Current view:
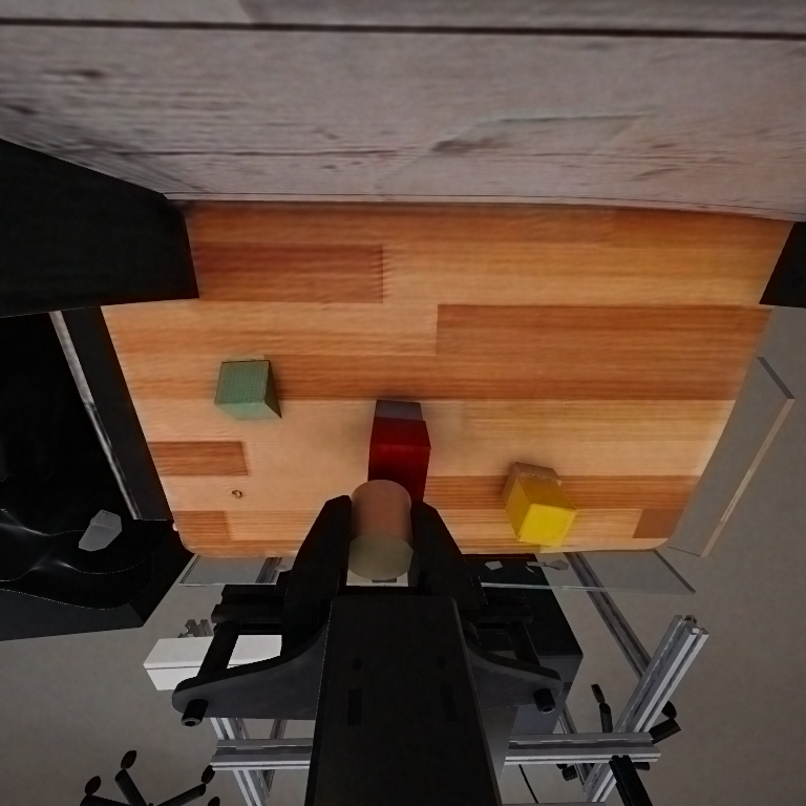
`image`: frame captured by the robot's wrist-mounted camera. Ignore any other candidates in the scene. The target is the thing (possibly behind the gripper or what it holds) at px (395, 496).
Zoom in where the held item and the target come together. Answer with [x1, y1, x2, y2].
[280, 370, 500, 590]
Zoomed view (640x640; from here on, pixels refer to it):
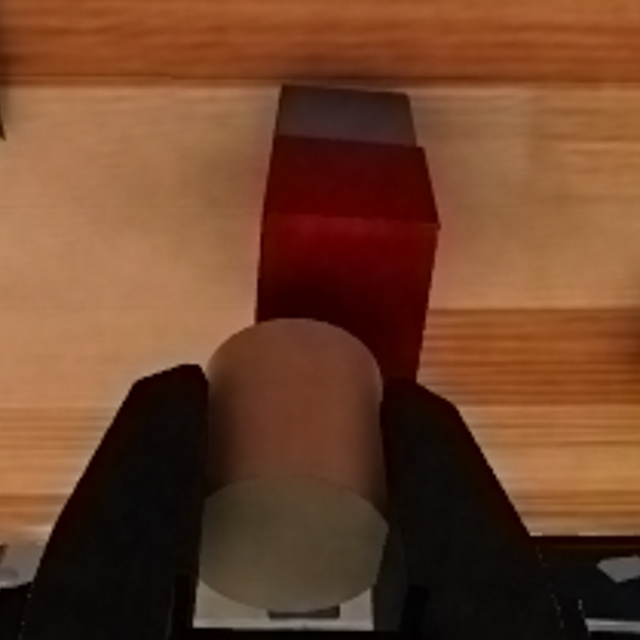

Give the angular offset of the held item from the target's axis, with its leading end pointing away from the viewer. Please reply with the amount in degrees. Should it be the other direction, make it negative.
-5.4

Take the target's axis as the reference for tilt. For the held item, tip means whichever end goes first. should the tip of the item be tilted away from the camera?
yes

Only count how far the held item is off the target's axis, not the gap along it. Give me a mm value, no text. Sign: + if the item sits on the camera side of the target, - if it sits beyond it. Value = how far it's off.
3

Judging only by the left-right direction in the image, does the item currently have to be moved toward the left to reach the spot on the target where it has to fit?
No

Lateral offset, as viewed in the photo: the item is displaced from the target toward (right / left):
Left
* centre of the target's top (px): (335, 366)
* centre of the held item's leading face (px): (293, 381)
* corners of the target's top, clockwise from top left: (259, 212), (441, 226), (400, 498), (242, 489)
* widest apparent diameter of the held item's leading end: 176 px
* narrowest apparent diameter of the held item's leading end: 129 px
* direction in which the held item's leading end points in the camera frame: [0.00, -0.47, 0.88]
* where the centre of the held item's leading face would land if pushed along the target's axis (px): (295, 350)
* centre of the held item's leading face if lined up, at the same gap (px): (335, 398)
